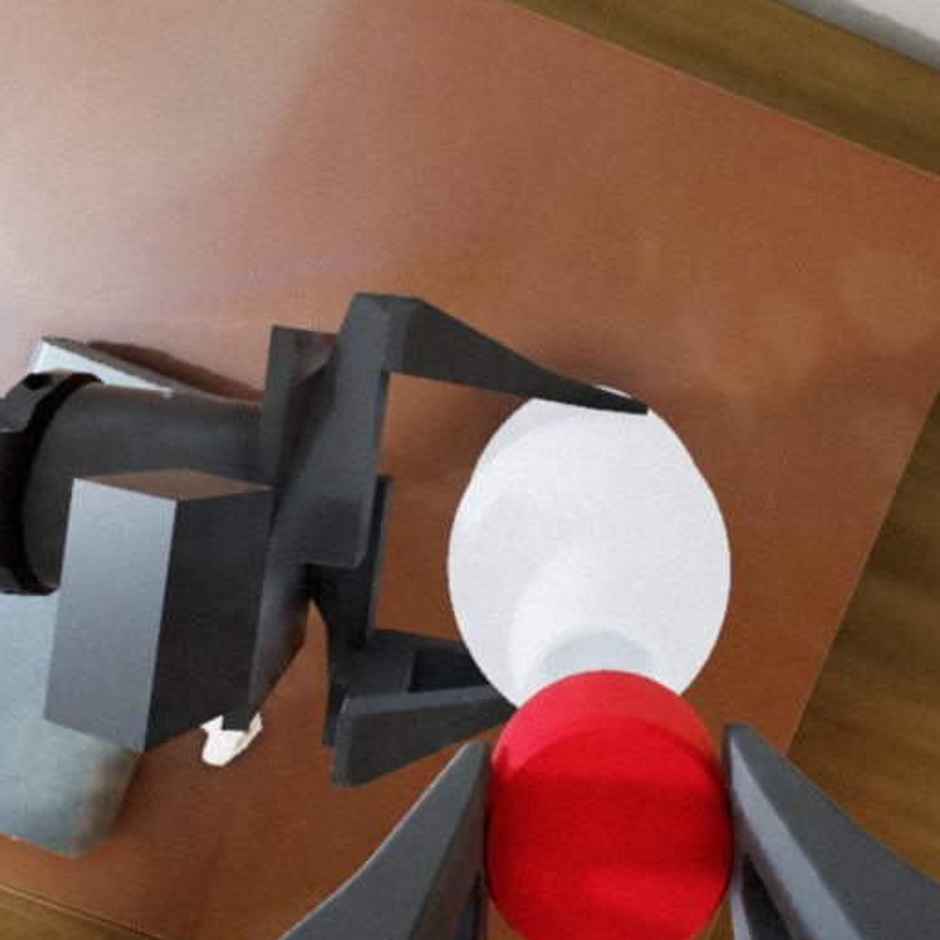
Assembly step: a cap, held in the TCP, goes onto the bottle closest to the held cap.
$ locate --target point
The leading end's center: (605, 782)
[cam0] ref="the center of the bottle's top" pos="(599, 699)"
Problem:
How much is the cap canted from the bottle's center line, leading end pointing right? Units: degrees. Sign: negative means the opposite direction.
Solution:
0.1
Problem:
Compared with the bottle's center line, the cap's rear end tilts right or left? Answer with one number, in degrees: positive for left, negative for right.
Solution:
0.1
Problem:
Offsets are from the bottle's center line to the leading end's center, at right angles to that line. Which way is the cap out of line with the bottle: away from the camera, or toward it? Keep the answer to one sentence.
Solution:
It is out of line away from the camera.
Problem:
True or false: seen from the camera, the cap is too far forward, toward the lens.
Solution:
False
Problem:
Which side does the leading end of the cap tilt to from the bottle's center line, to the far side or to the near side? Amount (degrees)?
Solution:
Far side, 0.1 degrees
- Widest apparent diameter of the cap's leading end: 231 px
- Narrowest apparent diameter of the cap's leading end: 224 px
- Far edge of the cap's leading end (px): (613, 894)
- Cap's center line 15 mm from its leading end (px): (609, 846)
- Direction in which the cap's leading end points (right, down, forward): [-0.03, -0.03, 1.00]
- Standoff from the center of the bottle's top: 20 mm
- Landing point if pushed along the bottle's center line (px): (600, 718)
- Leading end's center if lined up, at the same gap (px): (603, 759)
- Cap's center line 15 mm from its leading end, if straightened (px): (609, 846)
